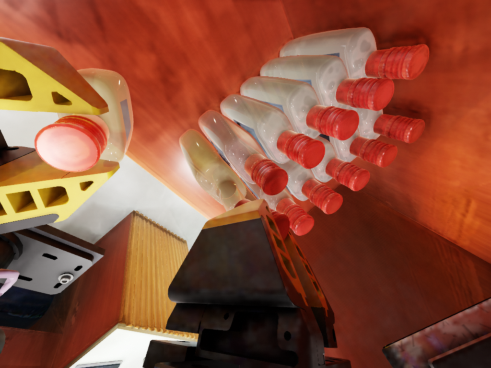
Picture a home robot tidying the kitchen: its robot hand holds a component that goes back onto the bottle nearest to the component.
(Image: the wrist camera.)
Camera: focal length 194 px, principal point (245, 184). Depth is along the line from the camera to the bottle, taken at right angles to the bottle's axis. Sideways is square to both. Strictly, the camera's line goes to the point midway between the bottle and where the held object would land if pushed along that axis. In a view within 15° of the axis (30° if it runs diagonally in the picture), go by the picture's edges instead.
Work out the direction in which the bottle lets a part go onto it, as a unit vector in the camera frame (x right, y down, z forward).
[-0.39, -0.46, 0.80]
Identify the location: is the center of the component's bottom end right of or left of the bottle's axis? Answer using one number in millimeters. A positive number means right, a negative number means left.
1.0
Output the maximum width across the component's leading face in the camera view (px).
27 px
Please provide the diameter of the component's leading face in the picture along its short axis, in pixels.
18 px
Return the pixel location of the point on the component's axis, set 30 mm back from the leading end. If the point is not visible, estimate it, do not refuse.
(272, 227)
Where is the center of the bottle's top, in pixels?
(238, 209)
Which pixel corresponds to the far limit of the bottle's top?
(243, 216)
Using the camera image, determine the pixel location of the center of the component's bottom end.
(242, 211)
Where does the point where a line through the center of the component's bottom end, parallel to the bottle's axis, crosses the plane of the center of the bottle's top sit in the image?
(240, 208)
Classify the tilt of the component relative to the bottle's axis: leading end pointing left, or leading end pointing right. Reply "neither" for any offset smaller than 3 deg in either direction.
left
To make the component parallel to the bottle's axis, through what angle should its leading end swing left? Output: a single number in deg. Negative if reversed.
-21
